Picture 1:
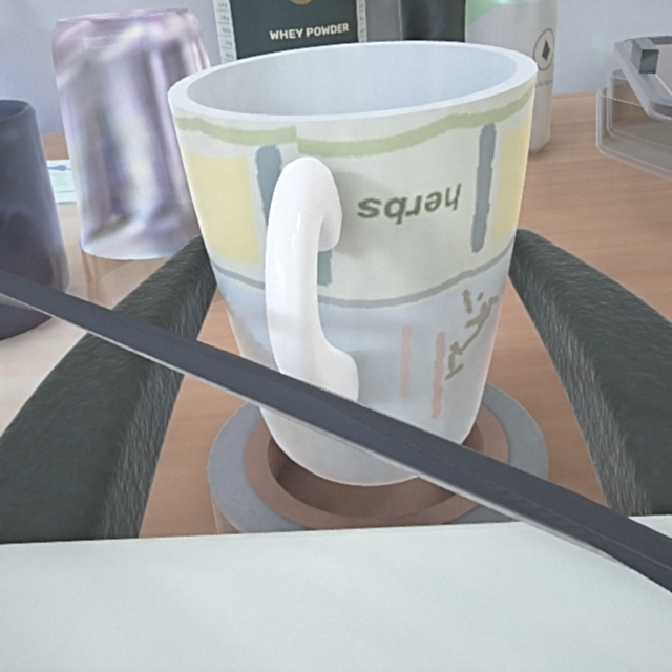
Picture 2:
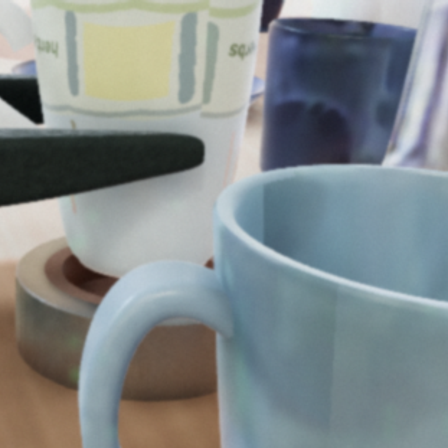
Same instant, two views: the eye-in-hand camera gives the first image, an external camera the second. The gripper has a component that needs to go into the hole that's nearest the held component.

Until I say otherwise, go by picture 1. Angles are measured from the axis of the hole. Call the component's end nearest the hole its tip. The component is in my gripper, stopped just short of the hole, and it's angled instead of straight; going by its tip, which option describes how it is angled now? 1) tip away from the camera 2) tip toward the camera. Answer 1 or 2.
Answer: 1
